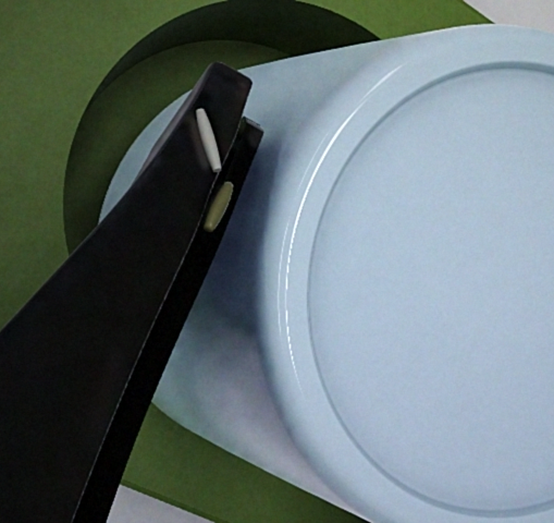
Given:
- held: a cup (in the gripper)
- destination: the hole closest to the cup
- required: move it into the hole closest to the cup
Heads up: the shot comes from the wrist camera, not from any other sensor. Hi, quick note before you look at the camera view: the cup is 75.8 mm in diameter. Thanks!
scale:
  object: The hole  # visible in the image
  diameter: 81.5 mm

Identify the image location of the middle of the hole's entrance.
(279, 207)

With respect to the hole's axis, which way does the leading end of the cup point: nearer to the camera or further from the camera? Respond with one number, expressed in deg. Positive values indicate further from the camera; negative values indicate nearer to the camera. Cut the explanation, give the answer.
1

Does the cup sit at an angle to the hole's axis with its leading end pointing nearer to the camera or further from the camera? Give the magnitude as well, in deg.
further, 1°

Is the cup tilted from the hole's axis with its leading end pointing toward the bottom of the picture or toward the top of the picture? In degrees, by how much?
up, 1°

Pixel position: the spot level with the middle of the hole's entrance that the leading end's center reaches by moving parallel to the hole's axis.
(291, 259)

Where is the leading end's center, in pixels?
(293, 259)

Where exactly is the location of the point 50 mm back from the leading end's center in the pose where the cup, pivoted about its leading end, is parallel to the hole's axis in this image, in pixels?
(403, 268)

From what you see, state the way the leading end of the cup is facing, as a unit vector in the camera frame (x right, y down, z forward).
[-0.34, -0.04, 0.94]

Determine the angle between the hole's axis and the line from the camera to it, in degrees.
17°

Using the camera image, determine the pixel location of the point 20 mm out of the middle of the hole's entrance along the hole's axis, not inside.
(313, 203)

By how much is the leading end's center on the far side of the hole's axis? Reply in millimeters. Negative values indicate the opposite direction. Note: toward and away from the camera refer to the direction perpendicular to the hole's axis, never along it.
2.2

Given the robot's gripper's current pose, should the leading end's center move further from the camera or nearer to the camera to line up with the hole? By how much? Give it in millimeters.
nearer, 2.2 mm

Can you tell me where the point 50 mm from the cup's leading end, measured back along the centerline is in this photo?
(399, 274)

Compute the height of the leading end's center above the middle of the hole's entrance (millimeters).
1.1 mm

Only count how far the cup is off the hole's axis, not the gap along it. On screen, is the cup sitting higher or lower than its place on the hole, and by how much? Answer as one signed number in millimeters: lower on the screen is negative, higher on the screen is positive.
-10.3 mm

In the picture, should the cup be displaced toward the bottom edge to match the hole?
No
